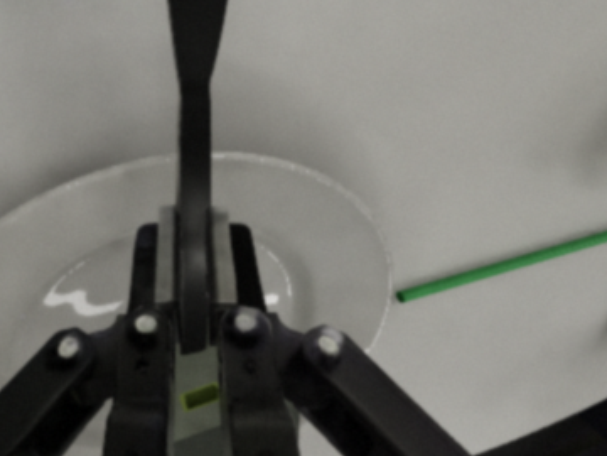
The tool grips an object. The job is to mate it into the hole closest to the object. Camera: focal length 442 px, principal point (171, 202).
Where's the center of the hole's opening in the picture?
(201, 396)
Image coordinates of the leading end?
(192, 350)
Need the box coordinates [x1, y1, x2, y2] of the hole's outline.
[182, 383, 220, 409]
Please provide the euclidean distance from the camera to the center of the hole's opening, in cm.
22.0 cm
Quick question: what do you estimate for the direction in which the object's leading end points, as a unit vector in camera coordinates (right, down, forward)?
[0.03, 0.80, 0.60]
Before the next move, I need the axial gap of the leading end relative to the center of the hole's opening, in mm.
34
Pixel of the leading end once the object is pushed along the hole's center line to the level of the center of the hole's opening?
(201, 396)
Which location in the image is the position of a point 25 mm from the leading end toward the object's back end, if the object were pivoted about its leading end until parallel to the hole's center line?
(184, 309)
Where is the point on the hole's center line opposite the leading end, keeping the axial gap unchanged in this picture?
(192, 350)
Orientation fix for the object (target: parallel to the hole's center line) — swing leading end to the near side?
yes
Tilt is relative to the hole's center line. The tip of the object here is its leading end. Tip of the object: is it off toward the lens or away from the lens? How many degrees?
Away from the lens, 2°
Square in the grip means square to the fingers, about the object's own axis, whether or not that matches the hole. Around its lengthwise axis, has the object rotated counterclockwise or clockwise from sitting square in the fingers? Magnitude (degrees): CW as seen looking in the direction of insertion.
14° counterclockwise
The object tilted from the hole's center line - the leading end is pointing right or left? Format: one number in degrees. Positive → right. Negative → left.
-7
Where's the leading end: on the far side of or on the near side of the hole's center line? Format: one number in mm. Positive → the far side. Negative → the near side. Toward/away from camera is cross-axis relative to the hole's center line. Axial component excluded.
0
